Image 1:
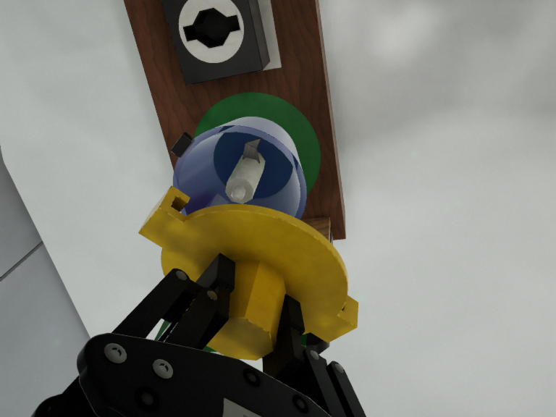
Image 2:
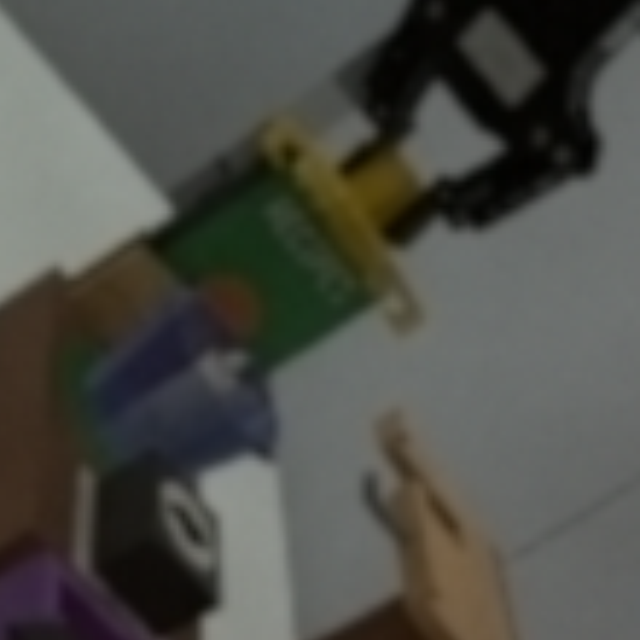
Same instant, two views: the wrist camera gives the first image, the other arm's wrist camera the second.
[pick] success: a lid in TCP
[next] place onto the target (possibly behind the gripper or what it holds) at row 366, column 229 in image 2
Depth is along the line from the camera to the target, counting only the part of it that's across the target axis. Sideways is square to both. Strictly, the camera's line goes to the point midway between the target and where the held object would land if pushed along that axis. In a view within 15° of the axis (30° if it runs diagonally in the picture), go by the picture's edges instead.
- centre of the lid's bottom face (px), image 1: (259, 258)
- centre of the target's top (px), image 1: (238, 191)
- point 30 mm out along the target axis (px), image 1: (225, 219)
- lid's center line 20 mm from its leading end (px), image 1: (247, 299)
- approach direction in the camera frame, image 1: [0.12, -0.44, 0.89]
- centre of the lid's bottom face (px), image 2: (328, 237)
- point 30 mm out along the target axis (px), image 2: (298, 321)
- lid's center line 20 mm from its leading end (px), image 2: (375, 203)
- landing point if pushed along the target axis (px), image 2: (200, 323)
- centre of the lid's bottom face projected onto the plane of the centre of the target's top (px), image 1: (276, 196)
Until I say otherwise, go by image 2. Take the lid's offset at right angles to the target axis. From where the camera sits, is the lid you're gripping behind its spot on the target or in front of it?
In front
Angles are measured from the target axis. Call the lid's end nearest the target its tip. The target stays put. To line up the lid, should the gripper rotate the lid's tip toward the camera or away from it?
Rotate the tip 14.6° away from the camera.
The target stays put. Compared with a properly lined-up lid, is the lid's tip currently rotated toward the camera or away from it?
The tip is rotated 14.6° toward the camera.
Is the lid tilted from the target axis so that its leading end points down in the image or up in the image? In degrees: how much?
1.3 deg down
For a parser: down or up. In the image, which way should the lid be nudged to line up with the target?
down
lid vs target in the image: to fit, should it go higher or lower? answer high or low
low
